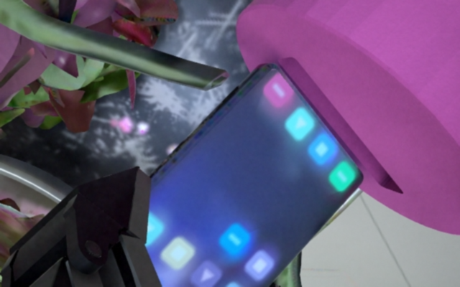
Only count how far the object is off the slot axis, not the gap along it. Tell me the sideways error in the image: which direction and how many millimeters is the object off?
Left, 9 mm
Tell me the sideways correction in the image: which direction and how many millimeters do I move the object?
Right, 9 mm
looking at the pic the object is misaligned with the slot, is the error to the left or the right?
to the left
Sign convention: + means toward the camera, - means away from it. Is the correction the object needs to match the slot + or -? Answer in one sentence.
The correction is +.
